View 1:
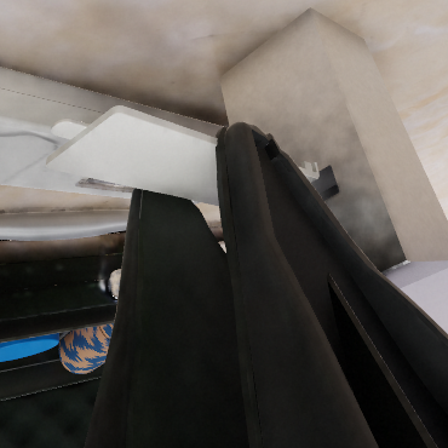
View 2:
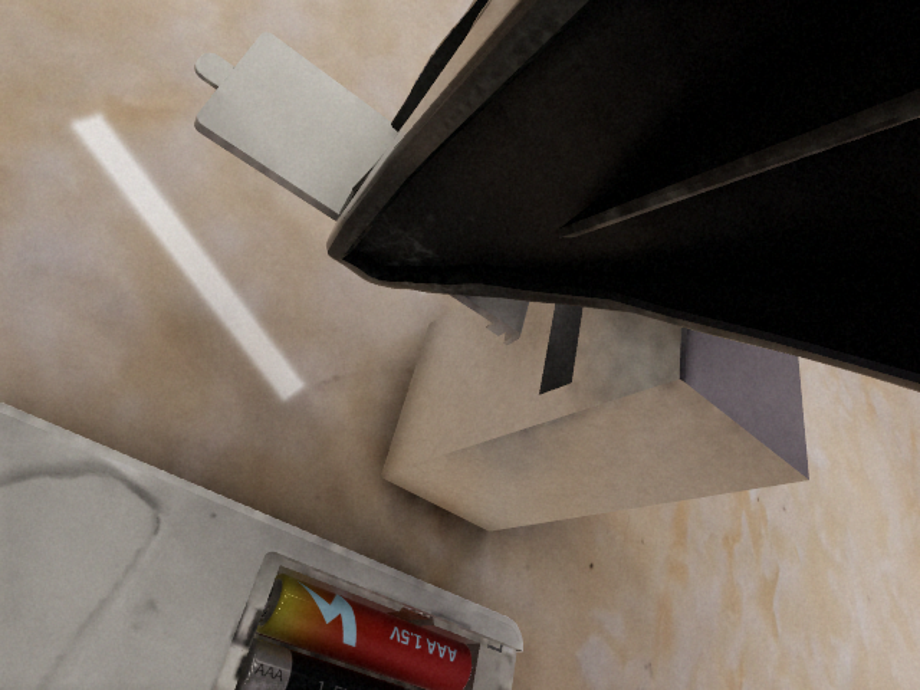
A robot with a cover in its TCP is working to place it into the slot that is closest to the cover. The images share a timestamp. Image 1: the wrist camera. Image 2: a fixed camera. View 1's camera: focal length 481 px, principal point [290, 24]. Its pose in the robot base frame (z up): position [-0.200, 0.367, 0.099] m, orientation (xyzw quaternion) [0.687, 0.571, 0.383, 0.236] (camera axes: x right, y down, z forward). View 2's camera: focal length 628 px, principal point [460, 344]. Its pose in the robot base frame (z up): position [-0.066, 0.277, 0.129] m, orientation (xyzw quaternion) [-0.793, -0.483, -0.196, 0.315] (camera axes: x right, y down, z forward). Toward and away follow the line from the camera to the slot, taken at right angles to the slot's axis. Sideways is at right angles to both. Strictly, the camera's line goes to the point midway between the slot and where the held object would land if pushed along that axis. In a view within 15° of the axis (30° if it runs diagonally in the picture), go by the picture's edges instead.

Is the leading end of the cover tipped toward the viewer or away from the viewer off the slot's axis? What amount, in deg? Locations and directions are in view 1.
0.9 degrees toward
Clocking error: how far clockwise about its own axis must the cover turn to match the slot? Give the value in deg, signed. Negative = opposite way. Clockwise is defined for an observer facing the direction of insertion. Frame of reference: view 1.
-1.8
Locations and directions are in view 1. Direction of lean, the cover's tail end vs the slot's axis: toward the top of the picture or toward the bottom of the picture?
up
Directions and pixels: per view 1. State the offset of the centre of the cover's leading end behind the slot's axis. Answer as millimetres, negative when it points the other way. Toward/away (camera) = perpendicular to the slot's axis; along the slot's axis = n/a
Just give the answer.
-2
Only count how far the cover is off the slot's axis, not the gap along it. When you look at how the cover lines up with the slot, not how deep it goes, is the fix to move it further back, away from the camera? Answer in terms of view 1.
Yes
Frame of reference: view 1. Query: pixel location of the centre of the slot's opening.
[299, 198]
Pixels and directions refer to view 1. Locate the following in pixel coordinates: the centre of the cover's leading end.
[285, 189]
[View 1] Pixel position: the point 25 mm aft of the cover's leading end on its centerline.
[217, 169]
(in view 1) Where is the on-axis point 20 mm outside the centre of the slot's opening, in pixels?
[251, 192]
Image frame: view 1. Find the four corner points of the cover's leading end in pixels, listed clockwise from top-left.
[252, 197], [317, 162], [321, 179], [254, 214]
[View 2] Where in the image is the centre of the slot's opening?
[564, 328]
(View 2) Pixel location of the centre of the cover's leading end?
[529, 290]
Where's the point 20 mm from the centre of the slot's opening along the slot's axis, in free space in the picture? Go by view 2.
[487, 270]
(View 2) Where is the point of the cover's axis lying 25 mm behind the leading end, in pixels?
[420, 214]
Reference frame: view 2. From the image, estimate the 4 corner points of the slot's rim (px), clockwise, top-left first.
[559, 282], [589, 266], [571, 383], [538, 395]
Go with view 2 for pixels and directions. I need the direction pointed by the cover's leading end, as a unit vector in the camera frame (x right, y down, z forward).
[0.80, 0.49, 0.35]
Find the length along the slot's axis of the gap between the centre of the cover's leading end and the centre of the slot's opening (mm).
10
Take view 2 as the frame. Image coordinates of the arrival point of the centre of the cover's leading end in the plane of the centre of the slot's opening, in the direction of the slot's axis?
[564, 316]
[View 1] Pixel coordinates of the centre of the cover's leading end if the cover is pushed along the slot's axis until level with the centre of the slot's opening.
[306, 192]
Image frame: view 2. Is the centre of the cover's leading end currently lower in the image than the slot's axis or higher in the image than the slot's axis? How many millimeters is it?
2 mm higher
